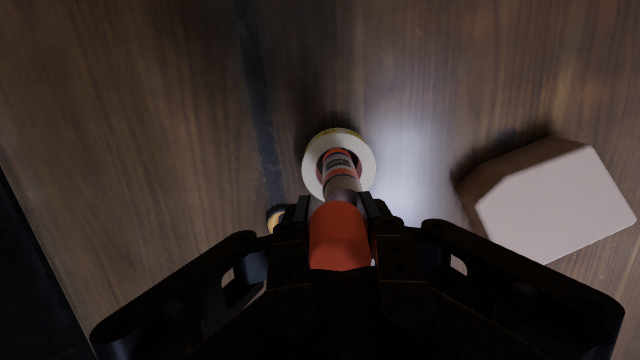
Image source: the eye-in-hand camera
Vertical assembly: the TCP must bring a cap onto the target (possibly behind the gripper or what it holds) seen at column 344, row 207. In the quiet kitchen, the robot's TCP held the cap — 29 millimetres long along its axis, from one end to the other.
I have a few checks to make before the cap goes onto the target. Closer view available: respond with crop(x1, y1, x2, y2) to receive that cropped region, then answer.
crop(280, 140, 420, 280)
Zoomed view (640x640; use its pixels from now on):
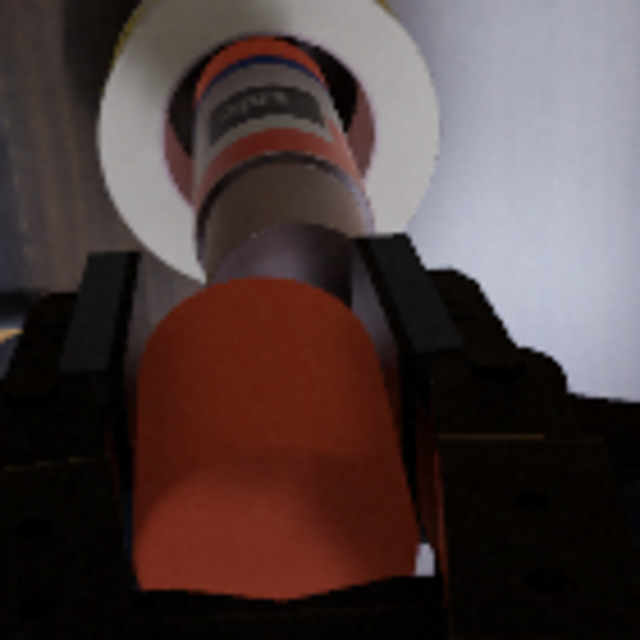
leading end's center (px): [258, 379]
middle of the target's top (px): [296, 306]
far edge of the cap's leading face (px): [272, 473]
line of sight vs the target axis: 26°
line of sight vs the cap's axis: 35°
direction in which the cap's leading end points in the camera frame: [0.00, -0.44, 0.90]
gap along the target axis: 25 mm
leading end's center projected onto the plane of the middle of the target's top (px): [250, 288]

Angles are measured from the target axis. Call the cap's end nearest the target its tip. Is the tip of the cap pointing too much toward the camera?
Yes

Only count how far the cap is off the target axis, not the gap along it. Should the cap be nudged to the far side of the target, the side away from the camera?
Yes
